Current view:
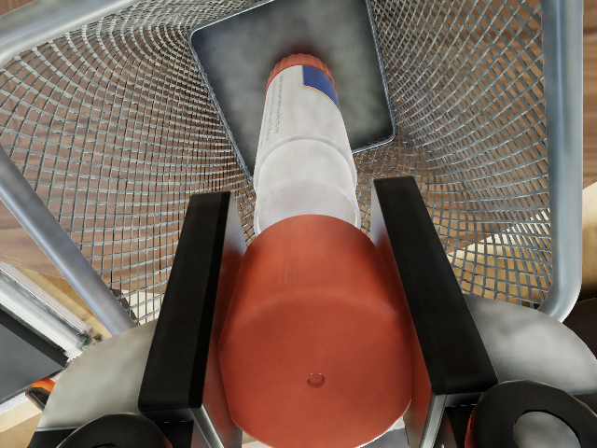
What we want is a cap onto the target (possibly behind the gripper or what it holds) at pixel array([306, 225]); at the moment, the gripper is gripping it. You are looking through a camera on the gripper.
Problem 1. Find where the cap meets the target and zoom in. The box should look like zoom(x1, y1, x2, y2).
zoom(140, 88, 500, 448)
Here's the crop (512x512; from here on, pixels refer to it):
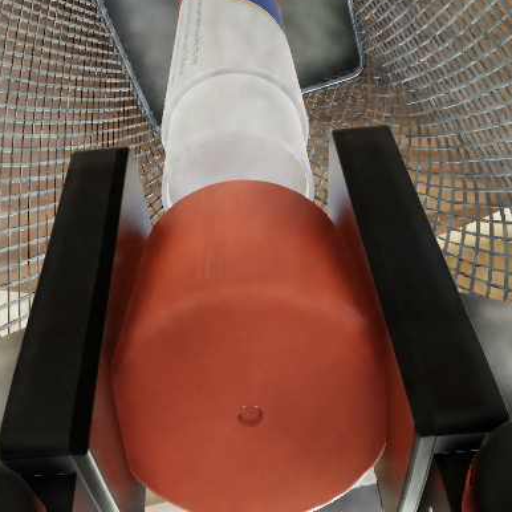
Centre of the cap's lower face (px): (244, 277)
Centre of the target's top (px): (237, 196)
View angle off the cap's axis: 28°
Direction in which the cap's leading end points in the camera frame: [0.01, -0.35, 0.94]

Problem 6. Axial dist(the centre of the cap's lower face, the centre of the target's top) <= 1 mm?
No
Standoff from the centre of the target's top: 17 mm
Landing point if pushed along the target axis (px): (240, 199)

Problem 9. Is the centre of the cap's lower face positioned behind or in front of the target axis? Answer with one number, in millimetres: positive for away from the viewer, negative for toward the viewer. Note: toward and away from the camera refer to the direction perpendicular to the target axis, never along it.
1

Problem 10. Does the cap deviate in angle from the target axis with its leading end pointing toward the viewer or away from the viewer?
Away

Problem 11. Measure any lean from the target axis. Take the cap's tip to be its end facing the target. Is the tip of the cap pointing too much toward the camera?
No
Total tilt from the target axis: 14°
